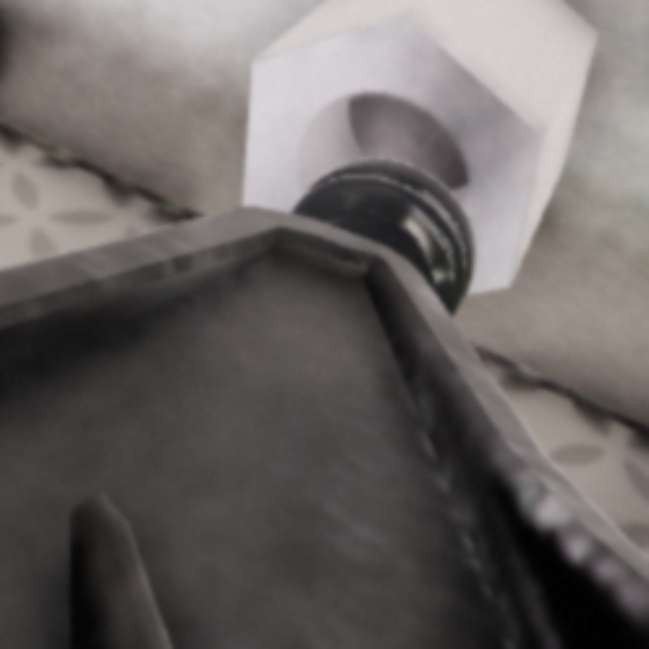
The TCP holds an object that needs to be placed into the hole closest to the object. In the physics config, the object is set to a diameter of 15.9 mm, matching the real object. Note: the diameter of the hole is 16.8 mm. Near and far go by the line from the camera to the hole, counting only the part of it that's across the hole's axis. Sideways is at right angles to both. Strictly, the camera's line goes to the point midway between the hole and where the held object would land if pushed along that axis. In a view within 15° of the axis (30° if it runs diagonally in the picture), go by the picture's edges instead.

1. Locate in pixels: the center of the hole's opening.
(380, 177)
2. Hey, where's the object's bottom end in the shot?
(386, 241)
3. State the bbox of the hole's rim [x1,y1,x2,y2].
[297, 92, 468, 256]
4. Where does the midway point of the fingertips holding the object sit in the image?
(173, 294)
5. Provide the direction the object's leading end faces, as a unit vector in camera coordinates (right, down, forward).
[0.38, -0.50, 0.78]
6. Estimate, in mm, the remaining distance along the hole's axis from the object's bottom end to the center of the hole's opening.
11.1 mm
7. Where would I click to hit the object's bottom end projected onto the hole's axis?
(339, 230)
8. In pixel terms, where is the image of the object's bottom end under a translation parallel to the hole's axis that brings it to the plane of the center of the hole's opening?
(423, 186)
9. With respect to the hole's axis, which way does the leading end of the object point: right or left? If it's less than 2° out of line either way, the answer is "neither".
neither
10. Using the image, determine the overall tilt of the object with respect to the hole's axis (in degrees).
0
